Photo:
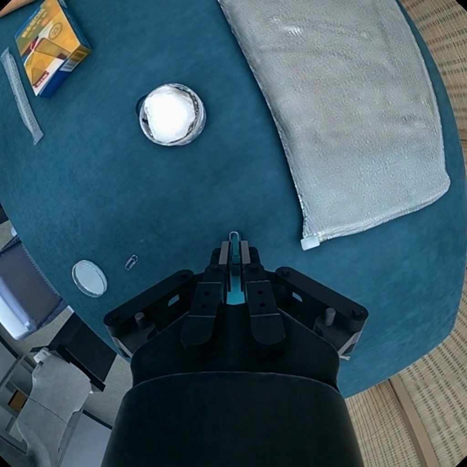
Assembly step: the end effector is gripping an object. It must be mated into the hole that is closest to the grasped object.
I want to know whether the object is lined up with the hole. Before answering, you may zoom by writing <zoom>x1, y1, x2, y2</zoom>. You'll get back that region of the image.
<zoom>170, 200, 270, 300</zoom>
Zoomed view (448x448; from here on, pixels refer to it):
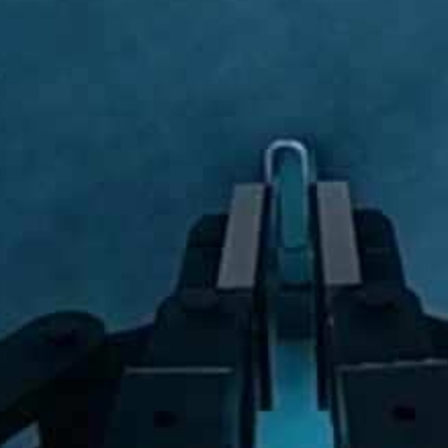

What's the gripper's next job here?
Tilt the object's tail end 4.2° right, pivoting on its leading end. Move the object 5.2 mm away from the camera. Then push it straight in.
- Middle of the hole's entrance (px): (295, 285)
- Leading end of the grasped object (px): (295, 286)
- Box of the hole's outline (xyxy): [265, 279, 325, 291]
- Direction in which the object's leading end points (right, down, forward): [0.05, 0.93, 0.37]
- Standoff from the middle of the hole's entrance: 2.9 mm
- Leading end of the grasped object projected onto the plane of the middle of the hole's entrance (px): (295, 299)
